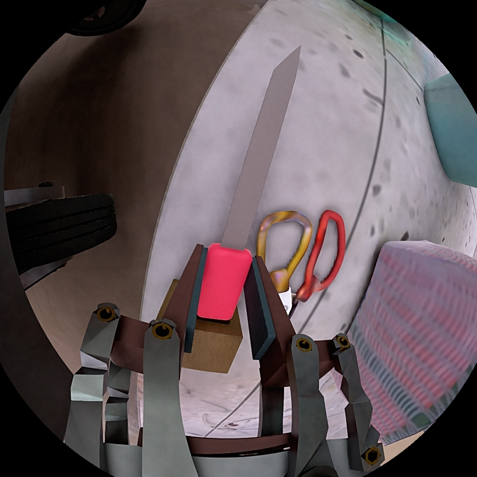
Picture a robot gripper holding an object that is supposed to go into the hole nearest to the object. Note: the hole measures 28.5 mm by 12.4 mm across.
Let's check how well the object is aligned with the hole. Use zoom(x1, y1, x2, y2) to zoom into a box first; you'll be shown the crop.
zoom(120, 180, 320, 380)
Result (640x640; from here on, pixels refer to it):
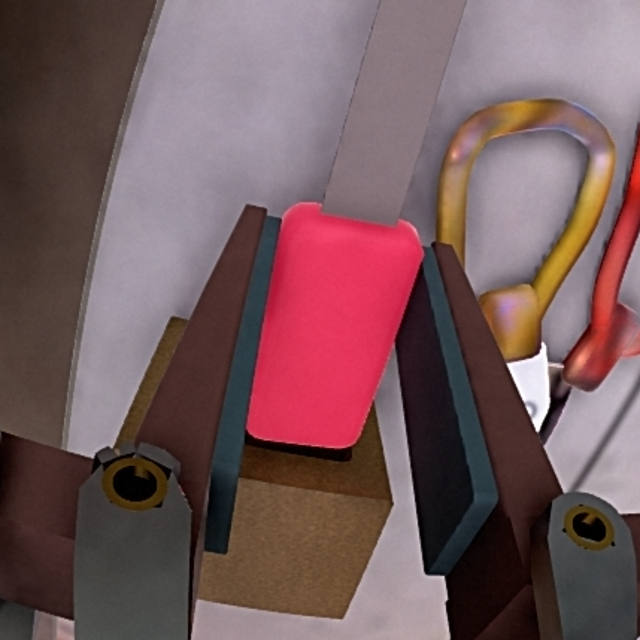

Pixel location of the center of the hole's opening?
[296, 438]

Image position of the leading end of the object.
[298, 431]

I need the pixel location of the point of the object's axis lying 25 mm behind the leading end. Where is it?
[320, 354]

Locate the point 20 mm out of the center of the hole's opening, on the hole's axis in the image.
[313, 375]

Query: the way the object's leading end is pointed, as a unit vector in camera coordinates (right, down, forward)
[-0.26, 0.89, 0.38]

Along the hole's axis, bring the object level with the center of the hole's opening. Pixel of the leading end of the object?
[292, 454]

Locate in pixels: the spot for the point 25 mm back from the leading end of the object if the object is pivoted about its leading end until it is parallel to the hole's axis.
[322, 343]

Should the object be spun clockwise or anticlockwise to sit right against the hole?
clockwise

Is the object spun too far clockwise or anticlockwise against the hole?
anticlockwise

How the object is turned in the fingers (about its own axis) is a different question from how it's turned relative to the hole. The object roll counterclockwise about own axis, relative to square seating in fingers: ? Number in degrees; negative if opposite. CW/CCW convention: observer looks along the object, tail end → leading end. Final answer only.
3

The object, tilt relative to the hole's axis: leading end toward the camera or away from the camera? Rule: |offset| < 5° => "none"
away

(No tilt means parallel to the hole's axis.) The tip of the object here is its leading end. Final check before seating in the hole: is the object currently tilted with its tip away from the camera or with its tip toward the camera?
It is tilted with its tip 10° away from the camera.

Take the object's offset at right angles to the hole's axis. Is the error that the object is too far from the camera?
No
